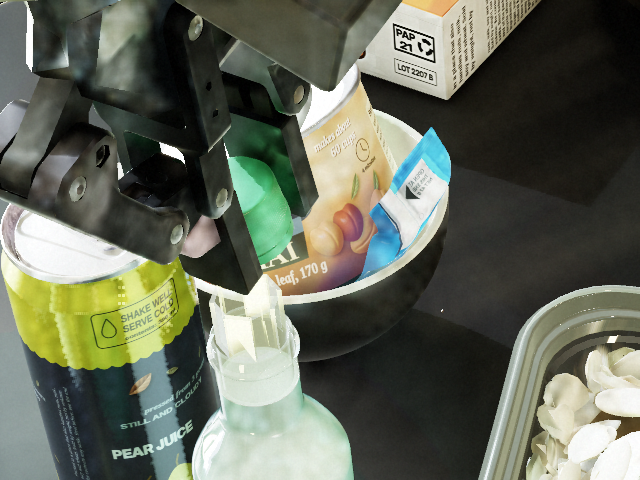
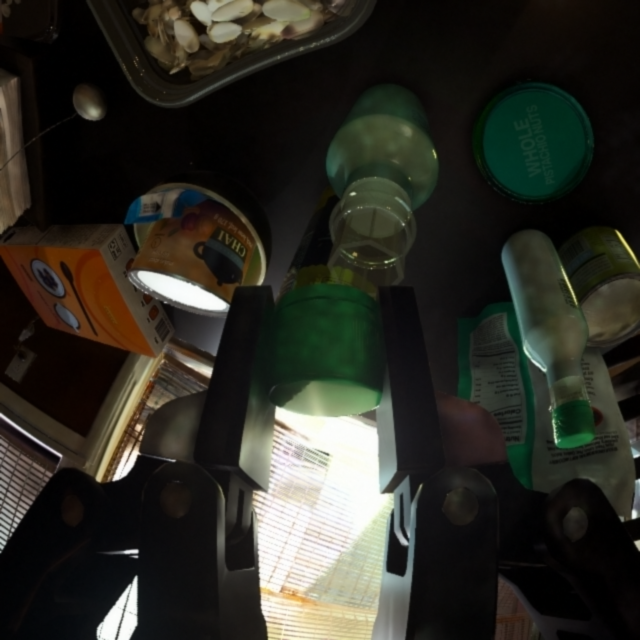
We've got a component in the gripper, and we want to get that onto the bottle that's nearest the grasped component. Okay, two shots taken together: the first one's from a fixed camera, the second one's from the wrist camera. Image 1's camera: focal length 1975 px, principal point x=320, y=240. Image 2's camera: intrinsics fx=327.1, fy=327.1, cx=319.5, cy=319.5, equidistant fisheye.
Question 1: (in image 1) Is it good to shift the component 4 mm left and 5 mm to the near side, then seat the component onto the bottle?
Not yet. Tilt the component's tail end 11° right and 4° to the far side, pivoting on its leading end. Then make that move, and guide it straight on.
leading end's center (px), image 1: x=251, y=236
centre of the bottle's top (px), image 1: x=245, y=296
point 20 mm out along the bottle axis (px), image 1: x=236, y=243
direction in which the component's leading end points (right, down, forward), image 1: [0.27, 0.66, 0.71]
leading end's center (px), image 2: x=327, y=317
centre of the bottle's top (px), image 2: x=365, y=271
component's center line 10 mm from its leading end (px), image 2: x=326, y=357
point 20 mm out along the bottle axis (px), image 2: x=354, y=331
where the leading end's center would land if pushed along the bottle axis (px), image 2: x=340, y=268
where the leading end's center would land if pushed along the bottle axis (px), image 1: x=258, y=281
